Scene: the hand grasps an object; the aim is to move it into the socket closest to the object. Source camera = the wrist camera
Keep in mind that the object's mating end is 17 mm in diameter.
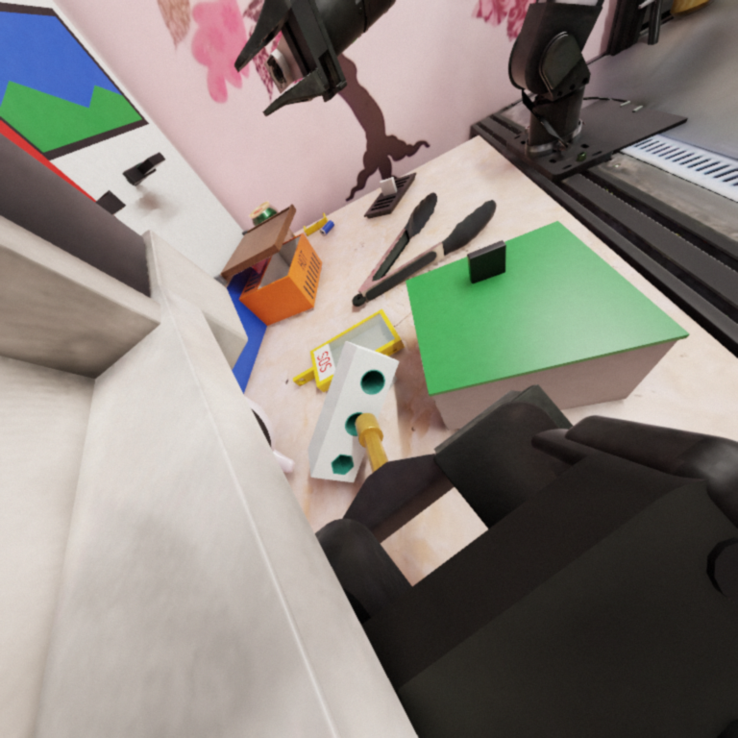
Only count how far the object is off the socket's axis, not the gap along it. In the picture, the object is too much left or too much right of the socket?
Too much right

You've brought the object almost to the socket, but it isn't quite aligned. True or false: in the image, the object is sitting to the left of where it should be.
False

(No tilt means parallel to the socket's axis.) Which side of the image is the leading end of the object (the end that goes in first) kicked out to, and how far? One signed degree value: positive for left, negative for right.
-7°

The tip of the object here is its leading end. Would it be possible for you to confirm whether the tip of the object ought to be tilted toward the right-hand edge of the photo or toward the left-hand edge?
It ought to be tilted toward the left-hand edge.

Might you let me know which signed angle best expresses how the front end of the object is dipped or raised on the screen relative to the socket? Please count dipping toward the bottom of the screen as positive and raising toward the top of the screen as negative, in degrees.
-5°

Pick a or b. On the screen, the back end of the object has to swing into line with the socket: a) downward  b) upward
b

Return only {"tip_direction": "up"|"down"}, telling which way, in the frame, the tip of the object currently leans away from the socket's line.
{"tip_direction": "up"}

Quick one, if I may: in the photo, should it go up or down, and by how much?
Down, 8.1 mm

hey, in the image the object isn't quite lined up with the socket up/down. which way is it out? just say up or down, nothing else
up
